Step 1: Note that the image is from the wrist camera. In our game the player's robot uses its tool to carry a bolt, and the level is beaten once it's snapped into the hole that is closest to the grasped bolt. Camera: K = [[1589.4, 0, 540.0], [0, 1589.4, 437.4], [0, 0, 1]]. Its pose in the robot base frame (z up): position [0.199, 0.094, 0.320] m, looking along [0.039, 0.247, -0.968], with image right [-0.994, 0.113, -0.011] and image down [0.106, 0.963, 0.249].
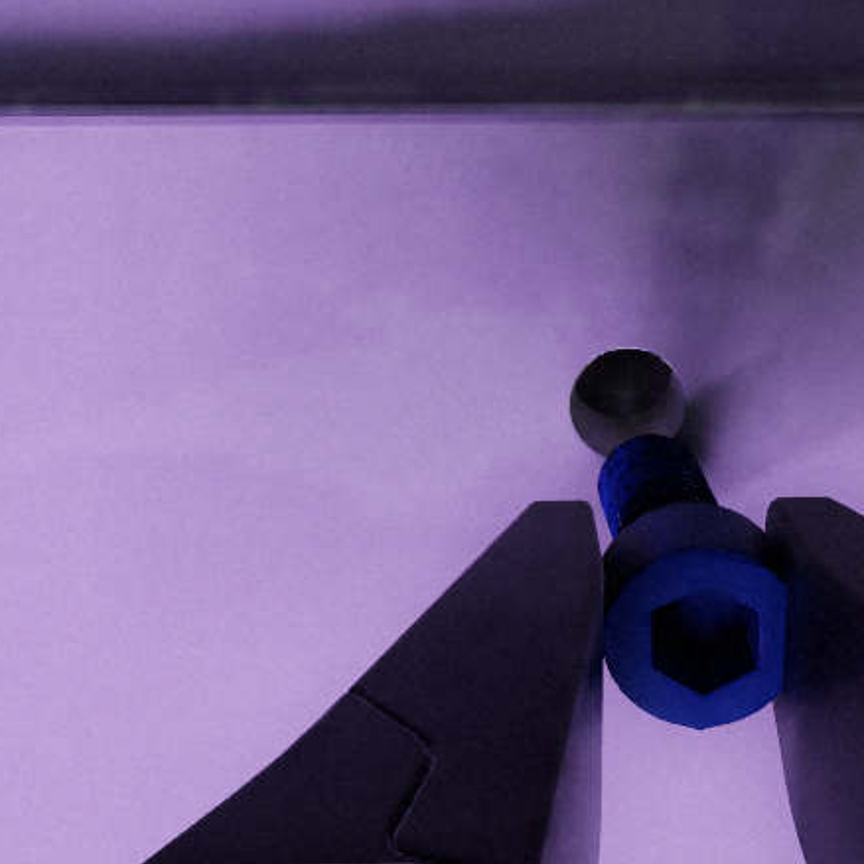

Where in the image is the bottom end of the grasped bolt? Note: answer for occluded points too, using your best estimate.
x=649, y=480
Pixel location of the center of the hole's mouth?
x=627, y=404
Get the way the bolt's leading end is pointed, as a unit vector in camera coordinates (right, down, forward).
[-0.02, -0.33, 0.94]
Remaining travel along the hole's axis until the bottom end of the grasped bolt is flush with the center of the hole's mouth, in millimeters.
Unclear from nearly end-on: about 0 to 10 mm. A look from the side would help.
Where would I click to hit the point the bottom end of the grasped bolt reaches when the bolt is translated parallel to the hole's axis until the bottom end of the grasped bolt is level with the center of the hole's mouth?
x=648, y=476
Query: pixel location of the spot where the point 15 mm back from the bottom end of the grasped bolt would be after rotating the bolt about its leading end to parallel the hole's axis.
x=661, y=539
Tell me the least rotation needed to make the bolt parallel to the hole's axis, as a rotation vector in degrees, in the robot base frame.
[5, 1, 0]
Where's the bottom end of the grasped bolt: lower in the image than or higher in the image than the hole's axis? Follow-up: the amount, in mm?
Lower, 5.9 mm
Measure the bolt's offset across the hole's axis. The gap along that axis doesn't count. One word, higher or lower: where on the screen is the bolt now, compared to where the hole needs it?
lower
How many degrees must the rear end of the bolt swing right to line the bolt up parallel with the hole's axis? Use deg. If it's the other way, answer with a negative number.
-2
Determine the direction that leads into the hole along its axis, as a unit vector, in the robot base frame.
[0.00, 0.00, -1.00]
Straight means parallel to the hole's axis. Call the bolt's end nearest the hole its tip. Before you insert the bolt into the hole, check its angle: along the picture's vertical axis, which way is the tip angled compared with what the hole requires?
Up
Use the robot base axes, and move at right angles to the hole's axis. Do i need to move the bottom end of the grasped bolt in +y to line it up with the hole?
No
